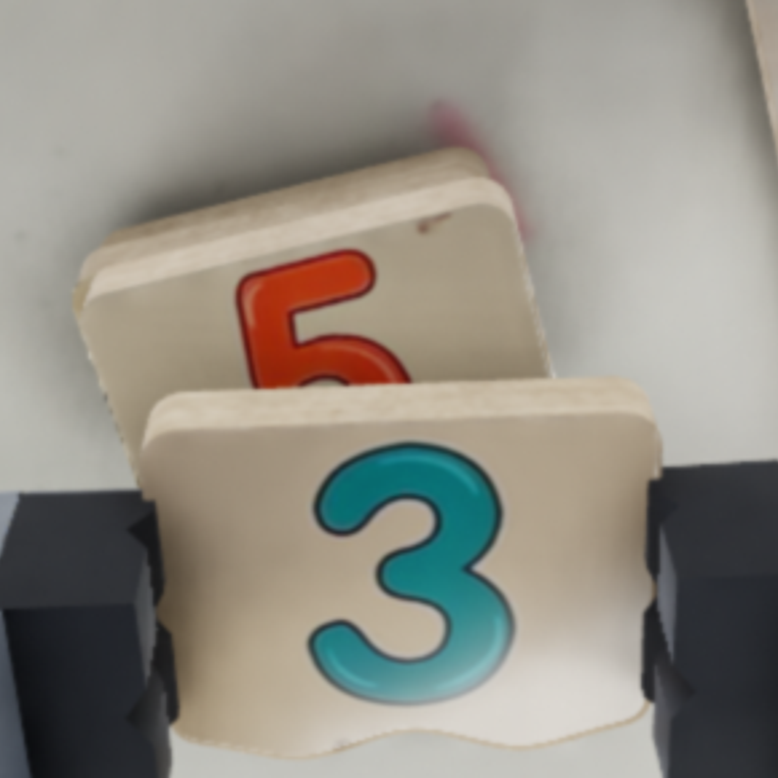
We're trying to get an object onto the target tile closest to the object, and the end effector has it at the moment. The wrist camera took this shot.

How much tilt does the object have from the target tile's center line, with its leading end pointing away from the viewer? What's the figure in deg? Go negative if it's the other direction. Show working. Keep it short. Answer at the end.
If it were straight, the object would be seen about 33° from end-on
It's seen about 32° from end-on
Its back end leans 33 - 32 = 1° toward the viewer, so its leading end points away from the viewer
So: 1

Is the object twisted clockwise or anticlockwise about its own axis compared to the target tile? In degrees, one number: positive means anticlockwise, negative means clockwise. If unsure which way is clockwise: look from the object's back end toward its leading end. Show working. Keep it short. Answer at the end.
Across its leading end, its midline runs from (162, 563) to (645, 544)
Matched to the target tile, that would run from (173, 608) to (641, 498)
So it's rolled about 13° clockwise
So: -13

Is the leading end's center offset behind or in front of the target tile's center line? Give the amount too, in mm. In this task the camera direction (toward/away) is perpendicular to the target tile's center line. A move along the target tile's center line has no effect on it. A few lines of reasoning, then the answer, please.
Leading end at (405, 553), target tile at (334, 403)
Gap along the axis ≈ 18.3 mm
Pushed straight on, it lands at (403, 431)
Its miss has a component of 27.1 px away from the viewer
Scale that way ≈ 10.67 px/mm
Offset = 27.1 / 10.67 = 2.5 mm
So: behind, 2.5 mm

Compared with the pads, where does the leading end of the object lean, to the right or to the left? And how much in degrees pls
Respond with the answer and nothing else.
0°

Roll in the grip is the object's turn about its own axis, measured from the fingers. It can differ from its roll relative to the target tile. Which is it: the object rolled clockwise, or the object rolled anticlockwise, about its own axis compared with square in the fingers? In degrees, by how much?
0°

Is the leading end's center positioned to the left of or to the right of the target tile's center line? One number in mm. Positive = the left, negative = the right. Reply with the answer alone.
-5.6

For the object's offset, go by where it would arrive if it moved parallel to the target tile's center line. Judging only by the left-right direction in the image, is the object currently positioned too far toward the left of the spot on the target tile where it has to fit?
No

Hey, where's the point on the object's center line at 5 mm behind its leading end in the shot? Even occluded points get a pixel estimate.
(407, 591)

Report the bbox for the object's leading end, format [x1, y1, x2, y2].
[144, 373, 652, 718]

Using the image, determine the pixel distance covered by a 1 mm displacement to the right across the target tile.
12.3

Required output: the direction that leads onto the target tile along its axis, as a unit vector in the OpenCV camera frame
[-0.04, -0.49, 0.87]
